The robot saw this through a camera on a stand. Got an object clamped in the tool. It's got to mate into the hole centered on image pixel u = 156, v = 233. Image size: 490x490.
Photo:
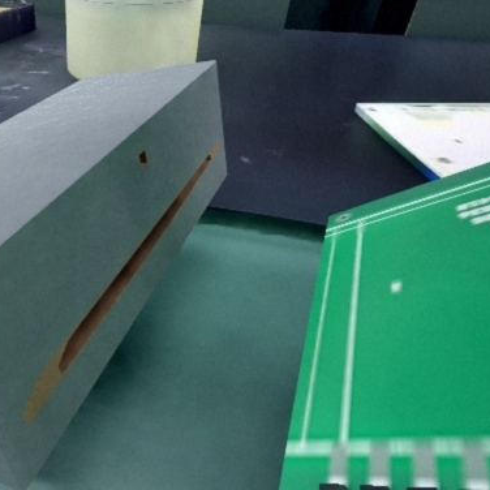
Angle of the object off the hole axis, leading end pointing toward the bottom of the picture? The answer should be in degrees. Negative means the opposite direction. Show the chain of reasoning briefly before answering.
Leading end at [310, 327]
20 mm back along its center line: [439, 305]
If it were straight, that would be at [448, 348]
The difference has a component of 43.8 px toward the top of the picture
At about 6.42 px/mm, that's 43.8 / 6.42 = 6.8 mm
Its rear end leans asin(6.8 / 20) = 20° that way, so its leading end points toward the bottom of the picture
=> 20

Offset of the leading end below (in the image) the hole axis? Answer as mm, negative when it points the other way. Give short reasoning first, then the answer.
Leading end at [310, 327], hole at [156, 233]
Gap along the axis ≈ 31.3 mm
Pushed straight in, it lands at [152, 303]
Its miss has a component of 70.3 px toward the bottom of the picture
Scale that way ≈ 4.6 px/mm
Offset = 70.3 / 4.6 = 15.3 mm
=> 15.3

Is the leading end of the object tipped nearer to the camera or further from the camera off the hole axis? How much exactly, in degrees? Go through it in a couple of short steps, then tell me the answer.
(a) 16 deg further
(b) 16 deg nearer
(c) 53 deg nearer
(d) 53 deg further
If it were straight, the object would be seen about 85° from end-on
It's seen about 69° from end-on
Its rear end leans 85 - 69 = 16° nearer to the camera, so its leading end points further from the camera
=> a
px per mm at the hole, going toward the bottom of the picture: 4.6
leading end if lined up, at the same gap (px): [316, 243]
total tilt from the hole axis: 25 deg
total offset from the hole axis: 15.4 mm
